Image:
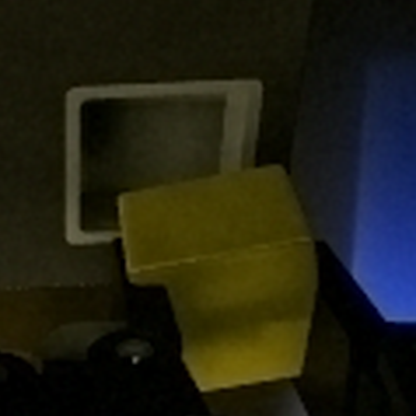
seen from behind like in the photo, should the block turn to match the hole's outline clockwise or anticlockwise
clockwise
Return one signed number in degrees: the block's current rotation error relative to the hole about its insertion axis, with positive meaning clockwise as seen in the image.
-11.8
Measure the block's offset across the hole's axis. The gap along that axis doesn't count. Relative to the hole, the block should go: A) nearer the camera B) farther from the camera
A
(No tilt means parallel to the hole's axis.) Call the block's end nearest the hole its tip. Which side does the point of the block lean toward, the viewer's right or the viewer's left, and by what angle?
The viewer's right, 2.9°
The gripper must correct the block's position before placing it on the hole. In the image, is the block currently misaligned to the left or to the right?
To the right
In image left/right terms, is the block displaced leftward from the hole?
No
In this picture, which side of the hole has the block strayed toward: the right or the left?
It has strayed toward the right.
